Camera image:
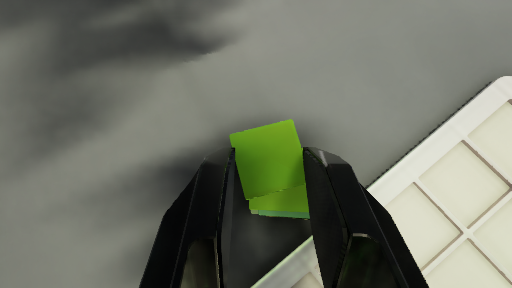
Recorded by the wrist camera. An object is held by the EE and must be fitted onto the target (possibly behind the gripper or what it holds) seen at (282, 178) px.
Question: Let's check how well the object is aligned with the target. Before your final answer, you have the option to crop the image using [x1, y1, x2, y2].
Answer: [150, 60, 330, 240]
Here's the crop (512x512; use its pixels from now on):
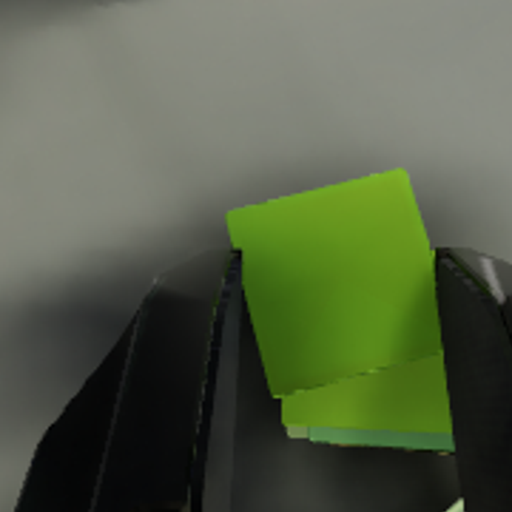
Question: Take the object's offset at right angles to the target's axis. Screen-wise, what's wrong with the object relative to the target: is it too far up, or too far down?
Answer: It's too far up on the screen.
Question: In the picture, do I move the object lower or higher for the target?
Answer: Move it lower in the picture.
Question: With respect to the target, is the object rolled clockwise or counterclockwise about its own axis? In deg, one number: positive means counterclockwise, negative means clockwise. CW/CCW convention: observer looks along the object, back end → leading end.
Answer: 18
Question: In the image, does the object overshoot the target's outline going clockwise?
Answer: No.
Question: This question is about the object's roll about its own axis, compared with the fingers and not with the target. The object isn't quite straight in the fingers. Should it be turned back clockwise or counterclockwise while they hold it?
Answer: It should be turned back clockwise, 17 degrees.
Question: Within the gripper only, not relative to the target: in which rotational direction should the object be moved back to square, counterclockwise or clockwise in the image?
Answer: Clockwise
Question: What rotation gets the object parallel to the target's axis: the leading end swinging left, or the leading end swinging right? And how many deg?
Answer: Can't tell exactly from this view: somewhere between 17° left and 14° right. A closer look or another angle would help.
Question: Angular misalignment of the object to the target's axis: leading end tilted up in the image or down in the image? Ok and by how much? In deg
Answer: Hard to tell from this view: somewhere between 11° up and 20° down. I'd look again from closer, or from another side.
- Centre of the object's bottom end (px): (339, 282)
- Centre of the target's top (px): (375, 336)
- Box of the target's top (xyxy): [280, 245, 468, 435]
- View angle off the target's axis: 7°
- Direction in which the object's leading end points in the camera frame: [-0.03, 0.23, 0.97]
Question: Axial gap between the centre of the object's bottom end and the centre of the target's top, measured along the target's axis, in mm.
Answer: Hard to tell when looking along the axis: probably 0 to 10 mm. A look from the side would settle it.
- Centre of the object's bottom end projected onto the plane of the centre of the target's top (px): (341, 290)
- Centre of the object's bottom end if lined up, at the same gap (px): (375, 331)
